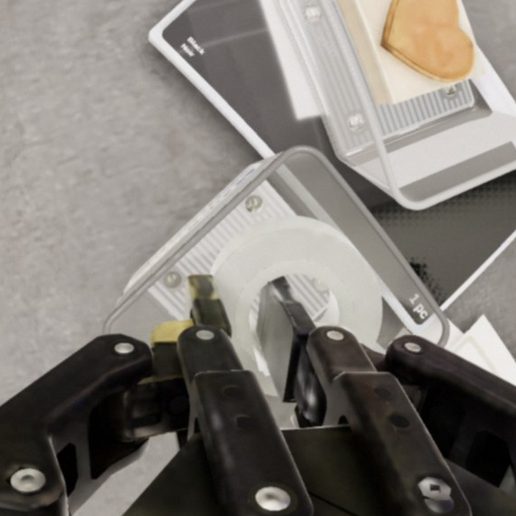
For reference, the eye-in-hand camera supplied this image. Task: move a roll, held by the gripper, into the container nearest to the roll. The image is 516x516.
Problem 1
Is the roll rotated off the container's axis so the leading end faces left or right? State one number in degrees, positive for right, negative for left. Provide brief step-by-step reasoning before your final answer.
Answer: Leading end at [288, 296]
10 mm back along its center line: [291, 307]
If it were straight, that would be at [297, 306]
The difference has a component of 5.2 px left
At about 3.08 px/mm, that's 5.2 / 3.08 = 1.7 mm
Its rear end leans asin(1.7 / 10) = 10° that way, so its leading end points right
Final answer: 10
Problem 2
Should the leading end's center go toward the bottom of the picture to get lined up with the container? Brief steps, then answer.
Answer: Leading end at [288, 296], container at [291, 335]
Gap along the axis ≈ 10.5 mm
Pushed straight in, it lands at [280, 287]
Its miss has a component of 48.3 px toward the top of the picture
Scale that way ≈ 2.74 px/mm
Offset = 48.3 / 2.74 = 17.6 mm
Final answer: yes
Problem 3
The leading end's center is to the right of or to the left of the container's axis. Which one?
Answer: left
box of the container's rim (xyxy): [98, 141, 453, 492]
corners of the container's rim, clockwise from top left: [98, 335], [305, 141], [453, 335], [271, 492]
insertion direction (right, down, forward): [-0.04, -0.34, 0.94]
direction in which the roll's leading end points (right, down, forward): [0.13, -0.38, 0.91]
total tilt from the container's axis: 10°
